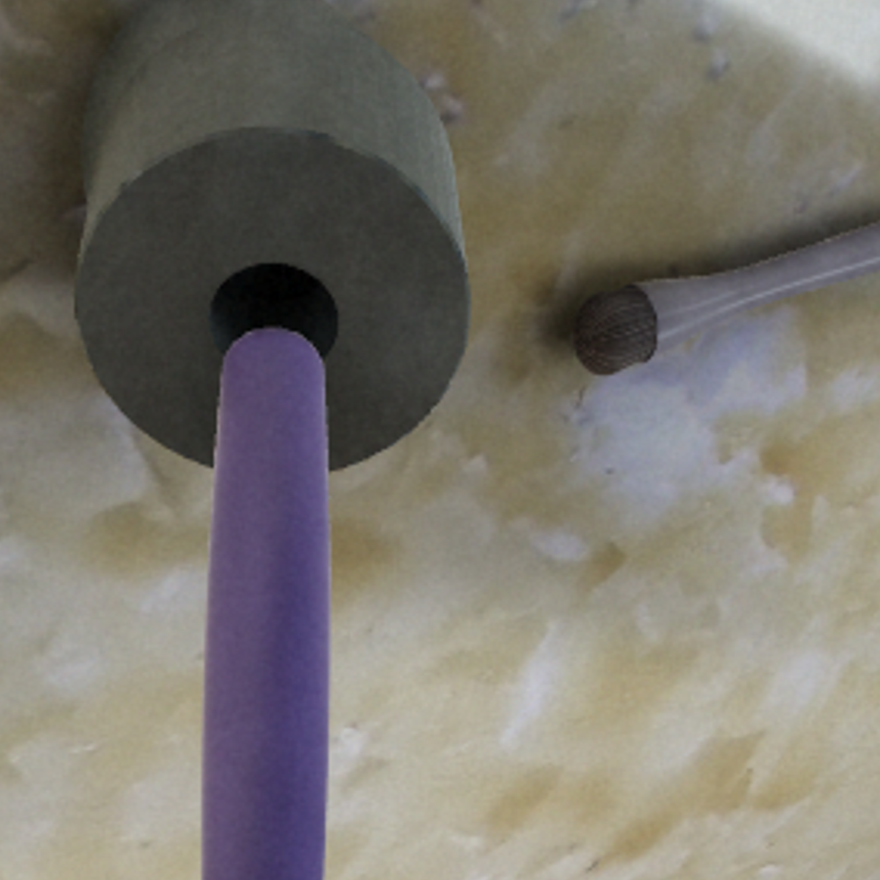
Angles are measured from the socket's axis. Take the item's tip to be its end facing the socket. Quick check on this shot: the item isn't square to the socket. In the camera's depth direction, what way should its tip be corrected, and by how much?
Away from the camera, 16.1°
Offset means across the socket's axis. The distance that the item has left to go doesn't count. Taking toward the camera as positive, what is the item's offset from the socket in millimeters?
4.5 mm
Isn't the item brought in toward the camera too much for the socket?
Yes
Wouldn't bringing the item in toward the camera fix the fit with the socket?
No
